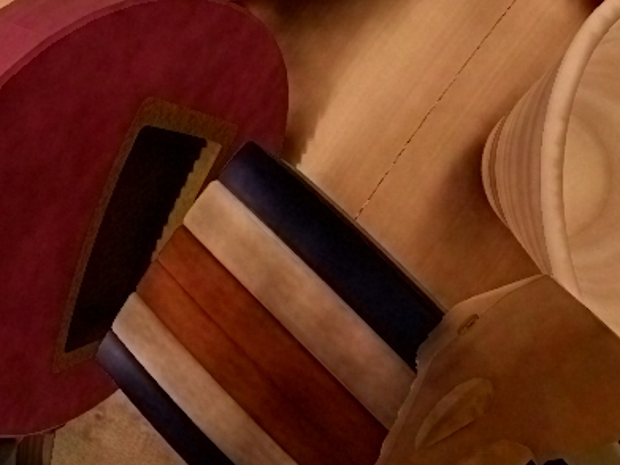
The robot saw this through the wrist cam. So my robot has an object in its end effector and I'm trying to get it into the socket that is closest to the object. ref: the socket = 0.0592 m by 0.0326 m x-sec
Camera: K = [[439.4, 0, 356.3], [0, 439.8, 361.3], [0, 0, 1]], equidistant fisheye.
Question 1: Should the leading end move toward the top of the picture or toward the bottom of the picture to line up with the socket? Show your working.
Leading end at [193, 255], socket at [138, 244]
Gap along the axis ≈ 17.8 mm
Pushed straight in, it lands at [141, 218]
Its miss has a component of 22.9 px toward the top of the picture
Scale that way ≈ 4.14 px/mm
Offset = 22.9 / 4.14 = 5.5 mm
So: Down

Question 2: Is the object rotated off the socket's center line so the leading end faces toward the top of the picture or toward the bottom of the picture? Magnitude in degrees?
Up, 10°

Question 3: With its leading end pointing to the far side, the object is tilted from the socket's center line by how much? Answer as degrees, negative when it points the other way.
-2

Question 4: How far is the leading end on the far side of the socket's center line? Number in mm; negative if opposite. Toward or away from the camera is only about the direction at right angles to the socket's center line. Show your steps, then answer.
Leading end at [193, 255], socket at [138, 244]
Gap along the axis ≈ 17.8 mm
Pushed straight in, it lands at [141, 218]
Its miss has a component of 12.3 px to the near side
Scale that way ≈ 2.18 px/mm
Offset = 12.3 / 2.18 = 5.6 mm
So: -5.6

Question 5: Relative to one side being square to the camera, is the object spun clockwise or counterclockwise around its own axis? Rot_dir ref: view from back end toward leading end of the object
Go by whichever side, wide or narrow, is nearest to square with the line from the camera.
Counterclockwise

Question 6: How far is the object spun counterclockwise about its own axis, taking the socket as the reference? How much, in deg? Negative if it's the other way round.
-6
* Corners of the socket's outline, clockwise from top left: [142, 124], [223, 143], [141, 323], [62, 354]
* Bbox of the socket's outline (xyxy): [62, 124, 223, 354]
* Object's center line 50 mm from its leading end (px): [351, 419]
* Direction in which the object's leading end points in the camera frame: [-0.70, -0.71, -0.01]
